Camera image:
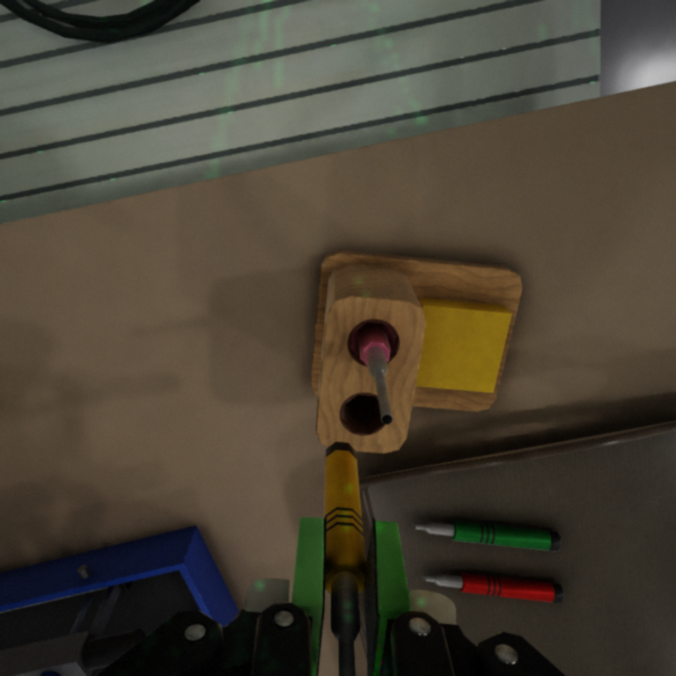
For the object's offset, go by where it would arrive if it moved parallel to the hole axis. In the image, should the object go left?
No

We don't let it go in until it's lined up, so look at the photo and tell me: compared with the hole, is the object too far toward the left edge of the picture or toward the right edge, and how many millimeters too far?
Toward the left edge, 11.9 mm

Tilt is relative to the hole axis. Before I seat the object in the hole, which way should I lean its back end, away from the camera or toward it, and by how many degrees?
Away from the camera, by 4.8 degrees.
